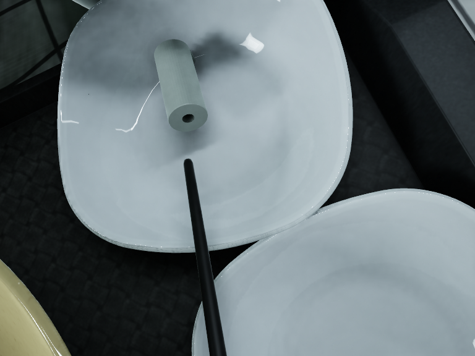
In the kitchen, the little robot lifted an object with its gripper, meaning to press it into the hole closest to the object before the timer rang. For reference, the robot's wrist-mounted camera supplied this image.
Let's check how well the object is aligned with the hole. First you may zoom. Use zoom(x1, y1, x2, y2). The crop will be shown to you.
zoom(110, 100, 260, 250)
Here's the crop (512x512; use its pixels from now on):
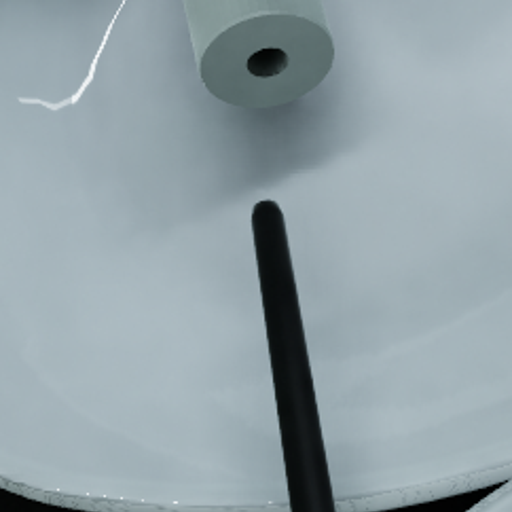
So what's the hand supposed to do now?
Tilt the object's tail end 4° right and 3° towards the camera, pivoting on its leading end. Move the object 4.1 mm right. Then slide it straight in.
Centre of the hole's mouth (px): (267, 62)
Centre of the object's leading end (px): (265, 204)
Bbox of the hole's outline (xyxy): [246, 47, 288, 77]
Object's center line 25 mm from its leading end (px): (296, 401)
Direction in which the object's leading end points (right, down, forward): [-0.19, -0.85, 0.50]
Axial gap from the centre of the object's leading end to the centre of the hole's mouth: 20.7 mm
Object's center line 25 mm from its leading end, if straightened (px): (309, 393)
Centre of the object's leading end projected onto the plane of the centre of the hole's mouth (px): (233, 68)
